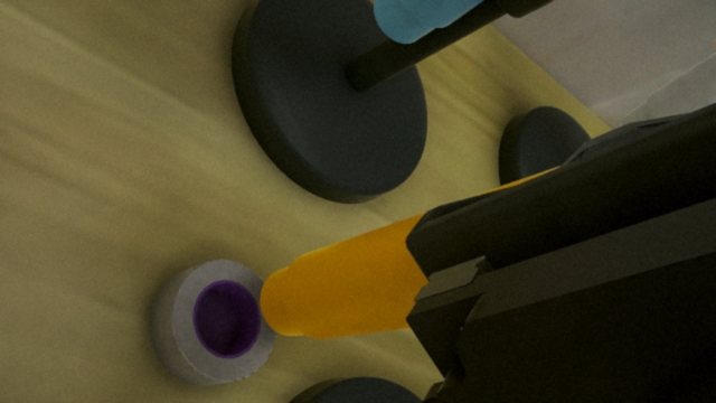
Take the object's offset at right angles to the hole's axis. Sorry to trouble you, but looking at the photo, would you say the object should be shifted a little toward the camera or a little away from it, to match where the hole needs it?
toward

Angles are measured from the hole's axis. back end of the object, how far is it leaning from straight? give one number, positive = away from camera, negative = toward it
-2°
